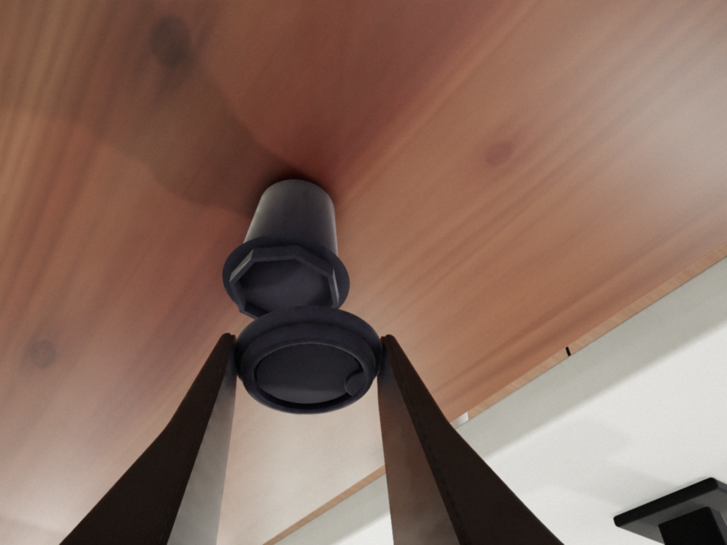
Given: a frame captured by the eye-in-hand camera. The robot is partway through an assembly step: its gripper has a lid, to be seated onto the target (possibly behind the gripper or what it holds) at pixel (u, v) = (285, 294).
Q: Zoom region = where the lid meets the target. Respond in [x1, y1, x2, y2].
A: [200, 160, 500, 460]
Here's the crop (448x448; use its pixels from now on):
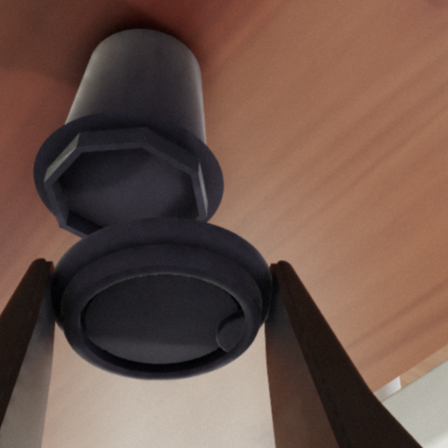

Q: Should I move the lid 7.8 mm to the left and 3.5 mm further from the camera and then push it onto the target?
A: No. Swing the lid's tail end 4° to the left, pivoting on its leading end. Then make that move, and guide it straight on.

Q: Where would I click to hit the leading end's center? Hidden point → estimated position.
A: [162, 291]

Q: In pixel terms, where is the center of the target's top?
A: [127, 200]

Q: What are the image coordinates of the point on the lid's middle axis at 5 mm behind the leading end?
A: [162, 316]

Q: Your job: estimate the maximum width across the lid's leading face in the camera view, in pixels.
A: 223 px

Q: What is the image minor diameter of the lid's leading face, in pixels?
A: 137 px

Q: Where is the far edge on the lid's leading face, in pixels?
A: [153, 354]

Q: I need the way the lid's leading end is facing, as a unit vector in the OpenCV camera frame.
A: [-0.07, -0.69, 0.72]

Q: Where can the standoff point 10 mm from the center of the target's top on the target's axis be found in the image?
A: [121, 241]

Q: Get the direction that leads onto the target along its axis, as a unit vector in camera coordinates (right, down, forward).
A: [0.00, -0.69, 0.72]

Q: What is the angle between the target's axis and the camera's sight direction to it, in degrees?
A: 47°

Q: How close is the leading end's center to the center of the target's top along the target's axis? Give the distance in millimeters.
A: 22.7 mm

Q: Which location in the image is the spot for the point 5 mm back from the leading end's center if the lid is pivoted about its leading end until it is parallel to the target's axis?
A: [160, 316]

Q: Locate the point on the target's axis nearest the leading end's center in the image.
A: [113, 299]

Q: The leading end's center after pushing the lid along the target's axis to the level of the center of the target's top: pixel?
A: [171, 192]
